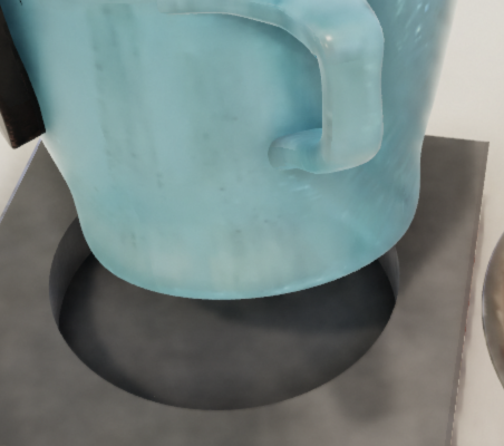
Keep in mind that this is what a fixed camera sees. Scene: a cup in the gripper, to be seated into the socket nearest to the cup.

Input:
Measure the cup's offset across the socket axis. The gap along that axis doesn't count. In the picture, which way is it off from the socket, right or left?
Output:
right

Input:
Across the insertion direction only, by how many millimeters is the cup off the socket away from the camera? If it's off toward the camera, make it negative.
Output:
+4.5 mm

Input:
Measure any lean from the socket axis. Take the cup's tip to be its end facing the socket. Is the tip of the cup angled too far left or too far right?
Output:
Too far right

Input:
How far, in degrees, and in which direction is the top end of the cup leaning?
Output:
3° to the left

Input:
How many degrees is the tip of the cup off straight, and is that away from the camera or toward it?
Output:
17°, toward the camera
